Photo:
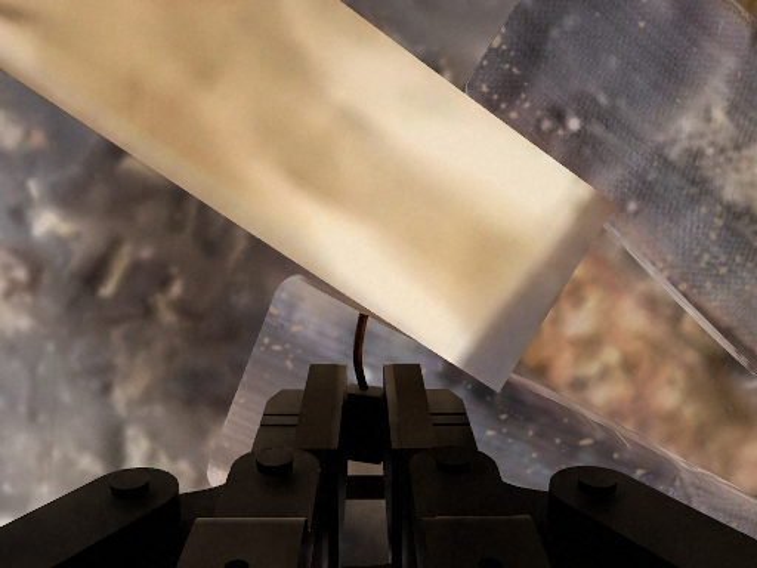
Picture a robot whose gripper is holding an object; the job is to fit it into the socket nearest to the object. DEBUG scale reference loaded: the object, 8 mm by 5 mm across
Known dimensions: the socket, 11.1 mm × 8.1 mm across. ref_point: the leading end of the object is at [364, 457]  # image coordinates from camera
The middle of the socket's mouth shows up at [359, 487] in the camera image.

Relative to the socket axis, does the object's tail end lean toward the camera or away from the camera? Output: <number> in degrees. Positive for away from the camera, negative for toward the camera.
5

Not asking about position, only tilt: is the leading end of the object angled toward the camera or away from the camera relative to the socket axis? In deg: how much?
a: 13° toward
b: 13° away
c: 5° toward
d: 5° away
c

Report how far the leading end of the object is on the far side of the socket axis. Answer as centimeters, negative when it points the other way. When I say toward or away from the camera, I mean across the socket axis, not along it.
0.00

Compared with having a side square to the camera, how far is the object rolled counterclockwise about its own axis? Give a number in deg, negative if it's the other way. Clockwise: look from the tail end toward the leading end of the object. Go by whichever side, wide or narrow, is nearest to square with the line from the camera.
-18

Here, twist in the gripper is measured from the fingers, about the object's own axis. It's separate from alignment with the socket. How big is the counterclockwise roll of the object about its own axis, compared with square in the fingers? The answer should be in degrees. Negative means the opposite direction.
-18

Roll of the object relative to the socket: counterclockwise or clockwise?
Clockwise

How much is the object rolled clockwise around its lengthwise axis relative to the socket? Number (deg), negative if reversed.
17

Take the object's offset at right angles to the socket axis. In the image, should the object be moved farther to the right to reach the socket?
No
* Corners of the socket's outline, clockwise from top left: [331, 475], [387, 474], [387, 499], [329, 499]
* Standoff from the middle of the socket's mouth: 0.68 cm
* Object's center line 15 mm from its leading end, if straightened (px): [363, 387]
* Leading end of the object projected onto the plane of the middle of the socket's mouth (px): [365, 486]
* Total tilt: 5°
